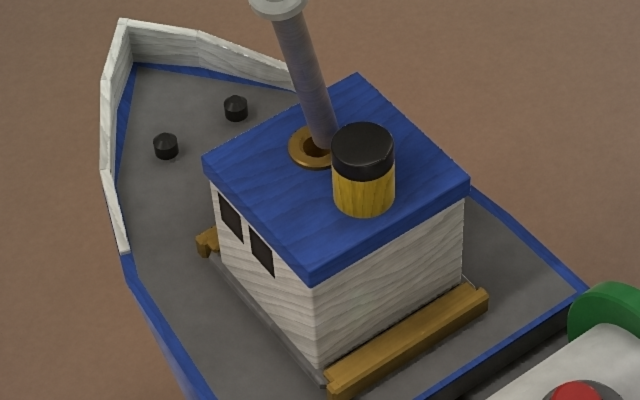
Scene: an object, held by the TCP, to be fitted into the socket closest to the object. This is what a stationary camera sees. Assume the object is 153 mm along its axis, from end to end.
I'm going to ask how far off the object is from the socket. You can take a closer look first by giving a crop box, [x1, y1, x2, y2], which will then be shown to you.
[270, 60, 390, 180]
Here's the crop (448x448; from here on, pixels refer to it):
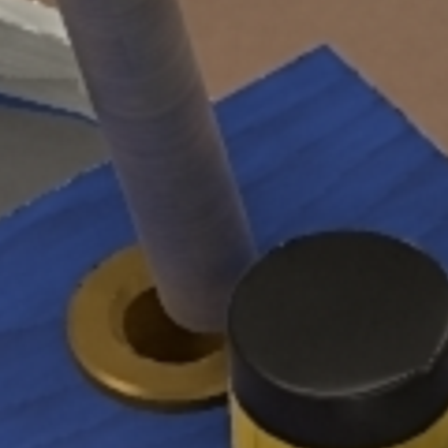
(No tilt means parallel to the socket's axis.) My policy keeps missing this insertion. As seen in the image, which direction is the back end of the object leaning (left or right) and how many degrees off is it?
Left, 8 degrees
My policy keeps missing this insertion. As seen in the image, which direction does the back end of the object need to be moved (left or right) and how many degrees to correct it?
Right, 8 degrees
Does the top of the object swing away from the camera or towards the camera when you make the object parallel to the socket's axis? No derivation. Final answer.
Away
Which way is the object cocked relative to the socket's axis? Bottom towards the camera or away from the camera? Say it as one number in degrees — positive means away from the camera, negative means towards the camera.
14
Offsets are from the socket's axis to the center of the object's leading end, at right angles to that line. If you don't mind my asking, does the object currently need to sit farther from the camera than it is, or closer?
farther
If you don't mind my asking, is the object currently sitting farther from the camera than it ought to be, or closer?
closer
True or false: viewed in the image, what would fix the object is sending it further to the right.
False
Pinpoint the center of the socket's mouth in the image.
[177, 313]
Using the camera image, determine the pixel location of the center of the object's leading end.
[216, 297]
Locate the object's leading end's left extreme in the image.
[167, 303]
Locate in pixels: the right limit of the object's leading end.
[264, 291]
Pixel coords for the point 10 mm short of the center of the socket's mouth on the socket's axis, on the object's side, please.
[171, 221]
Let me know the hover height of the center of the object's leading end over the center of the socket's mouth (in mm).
3.4 mm
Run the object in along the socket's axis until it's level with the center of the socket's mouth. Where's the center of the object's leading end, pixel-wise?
[218, 328]
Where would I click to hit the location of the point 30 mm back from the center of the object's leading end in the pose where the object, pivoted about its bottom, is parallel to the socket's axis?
[199, 9]
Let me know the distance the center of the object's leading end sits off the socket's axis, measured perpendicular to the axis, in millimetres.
3.5 mm
